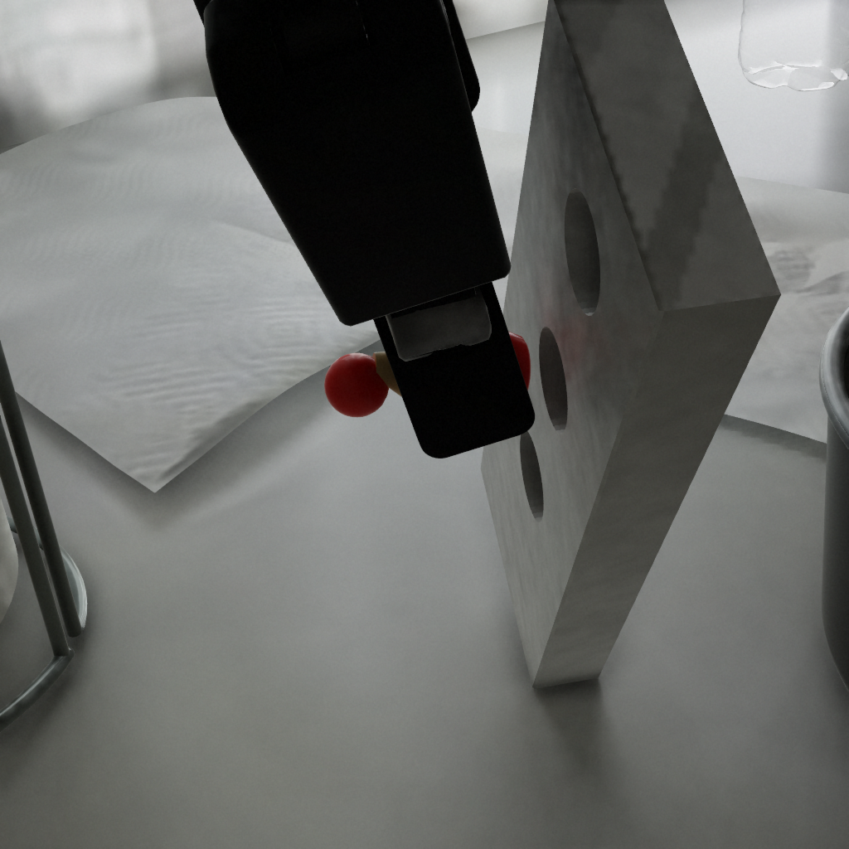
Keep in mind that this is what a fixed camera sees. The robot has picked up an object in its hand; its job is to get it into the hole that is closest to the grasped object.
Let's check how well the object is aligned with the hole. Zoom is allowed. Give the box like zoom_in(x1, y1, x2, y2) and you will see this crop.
zoom_in(240, 170, 660, 590)
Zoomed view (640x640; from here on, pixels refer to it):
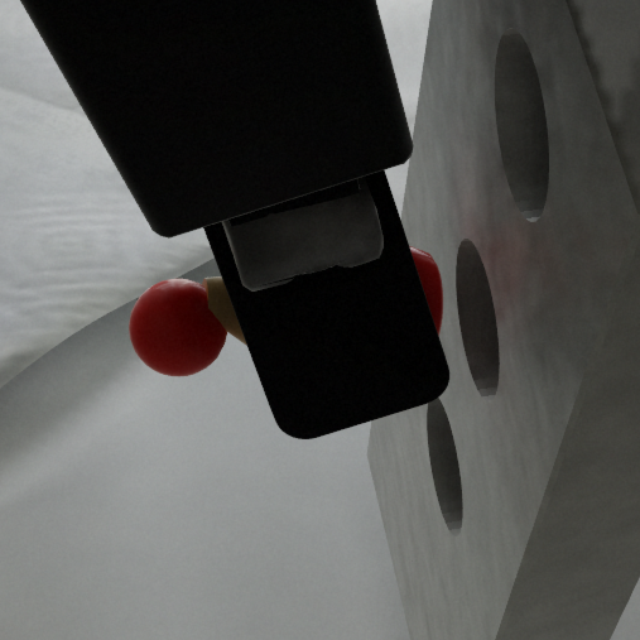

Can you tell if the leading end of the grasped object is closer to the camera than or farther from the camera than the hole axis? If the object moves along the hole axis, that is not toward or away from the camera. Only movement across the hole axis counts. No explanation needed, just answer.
closer

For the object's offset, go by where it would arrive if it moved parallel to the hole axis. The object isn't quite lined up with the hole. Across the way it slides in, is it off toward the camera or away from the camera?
toward

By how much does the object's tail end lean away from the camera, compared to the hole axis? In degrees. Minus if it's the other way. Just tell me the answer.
-4.1

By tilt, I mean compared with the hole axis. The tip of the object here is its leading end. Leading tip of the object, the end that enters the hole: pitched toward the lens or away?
Away

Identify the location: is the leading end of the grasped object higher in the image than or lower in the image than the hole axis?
higher

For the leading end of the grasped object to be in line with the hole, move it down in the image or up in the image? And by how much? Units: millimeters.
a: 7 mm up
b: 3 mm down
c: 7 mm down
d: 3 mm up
b

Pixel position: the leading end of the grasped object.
(432, 302)

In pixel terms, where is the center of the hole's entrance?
(476, 320)

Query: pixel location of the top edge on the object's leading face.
(431, 250)

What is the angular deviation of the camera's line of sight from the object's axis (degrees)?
74.6°

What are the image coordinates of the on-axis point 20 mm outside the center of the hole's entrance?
(322, 343)

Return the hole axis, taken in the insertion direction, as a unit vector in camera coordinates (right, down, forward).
[0.98, -0.15, 0.11]

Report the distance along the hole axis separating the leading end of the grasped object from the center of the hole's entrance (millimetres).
6 mm

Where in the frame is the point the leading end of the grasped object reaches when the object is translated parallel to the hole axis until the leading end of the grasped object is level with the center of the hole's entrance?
(476, 296)

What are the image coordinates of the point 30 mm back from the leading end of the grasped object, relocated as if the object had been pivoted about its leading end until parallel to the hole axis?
(196, 337)
